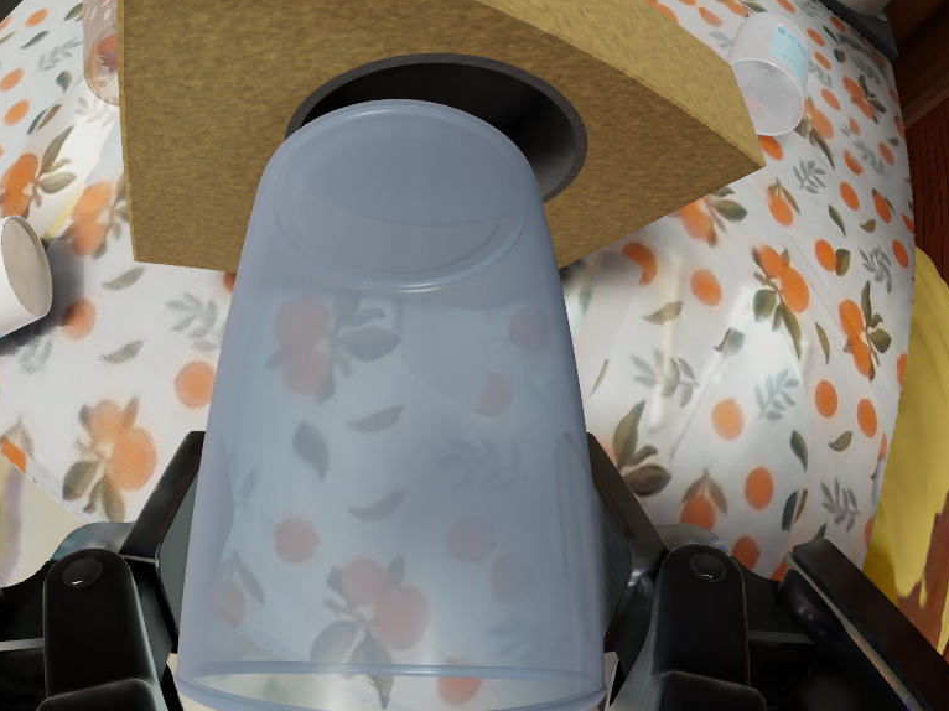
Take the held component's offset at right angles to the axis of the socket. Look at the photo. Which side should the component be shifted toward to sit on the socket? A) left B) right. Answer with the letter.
B

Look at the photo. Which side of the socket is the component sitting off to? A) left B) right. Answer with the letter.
A

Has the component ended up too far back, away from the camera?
No

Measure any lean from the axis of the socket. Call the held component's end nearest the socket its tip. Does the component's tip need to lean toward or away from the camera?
It needs to lean toward the camera.

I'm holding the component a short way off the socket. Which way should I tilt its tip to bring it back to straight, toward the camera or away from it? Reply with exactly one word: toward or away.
toward

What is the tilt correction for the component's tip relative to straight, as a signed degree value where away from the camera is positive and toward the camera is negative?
-14.5°
